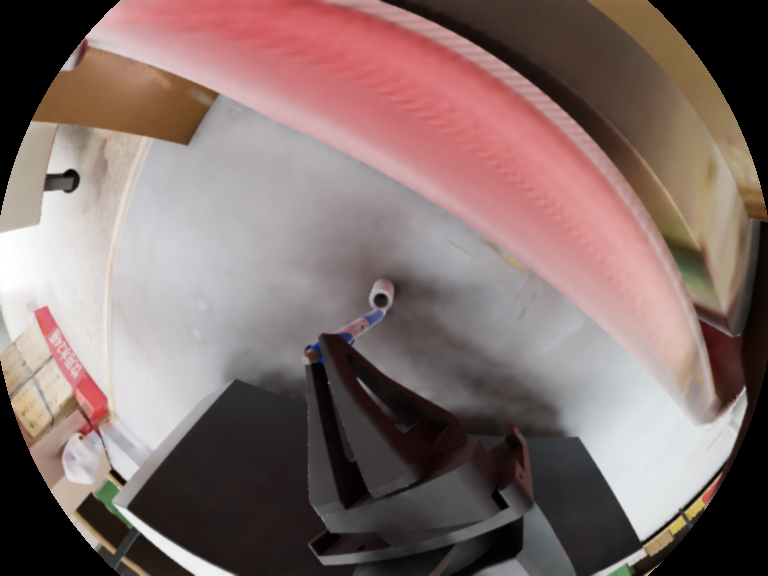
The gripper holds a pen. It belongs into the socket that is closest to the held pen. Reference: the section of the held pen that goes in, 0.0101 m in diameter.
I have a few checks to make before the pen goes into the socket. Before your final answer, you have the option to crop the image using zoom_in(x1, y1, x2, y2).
zoom_in(320, 260, 420, 360)
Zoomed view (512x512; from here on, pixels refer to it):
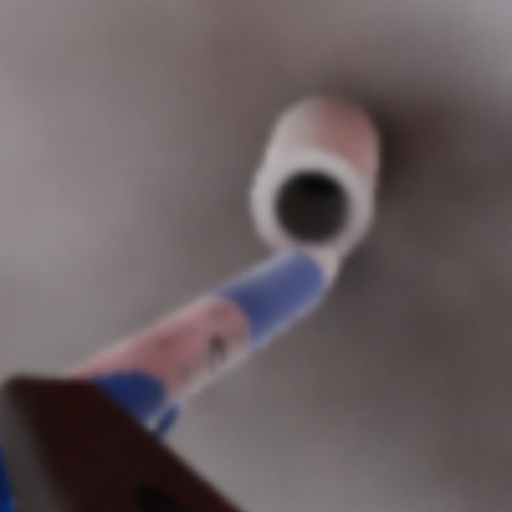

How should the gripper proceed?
Swing the pen's tail end 13° to the right and 8° away from the viewer, pivoting on its leading end. Move the pen 4.9 mm to the left and 8.3 mm toward the viewer. Then push it straight in.
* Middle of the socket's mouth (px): (311, 206)
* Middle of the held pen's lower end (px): (328, 260)
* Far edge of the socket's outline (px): (304, 240)
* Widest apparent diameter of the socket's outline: 73 px
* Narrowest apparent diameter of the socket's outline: 68 px
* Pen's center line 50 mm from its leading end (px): (242, 317)
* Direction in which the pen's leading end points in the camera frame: [0.25, -0.08, 0.97]
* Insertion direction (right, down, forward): [0.06, -0.26, 0.96]

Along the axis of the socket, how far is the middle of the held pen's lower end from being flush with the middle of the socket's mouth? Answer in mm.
Can't tell exactly from this far: probably 0 to 24 mm. A closer look would settle it.
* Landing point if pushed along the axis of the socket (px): (329, 255)
